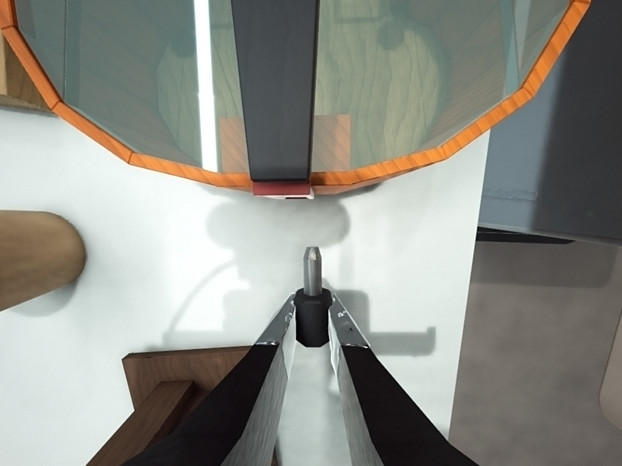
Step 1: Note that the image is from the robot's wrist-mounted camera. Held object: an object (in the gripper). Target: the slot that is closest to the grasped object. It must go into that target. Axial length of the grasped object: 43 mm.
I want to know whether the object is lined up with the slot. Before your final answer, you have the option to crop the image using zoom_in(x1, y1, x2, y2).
zoom_in(240, 160, 400, 320)
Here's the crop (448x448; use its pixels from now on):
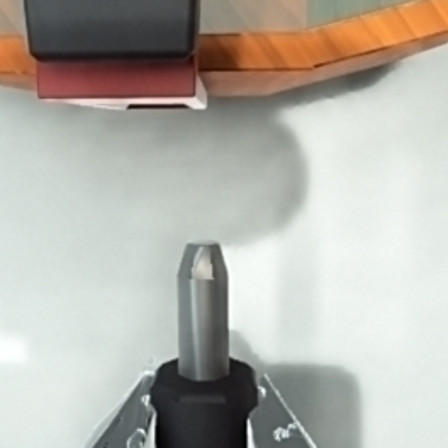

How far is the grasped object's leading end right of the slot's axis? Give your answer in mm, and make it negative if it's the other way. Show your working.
Leading end at [202, 241], slot at [149, 105]
Gap along the axis ≈ 21.1 mm
Pushed straight in, it lands at [200, 105]
Its miss has a component of 51.3 px right
Scale that way ≈ 6.67 px/mm
Offset = 51.3 / 6.67 = 7.7 mm
=> 7.7

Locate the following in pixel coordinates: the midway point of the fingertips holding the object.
[205, 399]

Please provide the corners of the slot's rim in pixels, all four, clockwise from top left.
[97, 104], [177, 102], [188, 106], [128, 107]

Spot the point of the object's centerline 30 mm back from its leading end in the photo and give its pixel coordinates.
[205, 423]

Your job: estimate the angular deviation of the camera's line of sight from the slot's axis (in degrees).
89°

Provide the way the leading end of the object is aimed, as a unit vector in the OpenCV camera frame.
[-0.01, -0.99, -0.12]
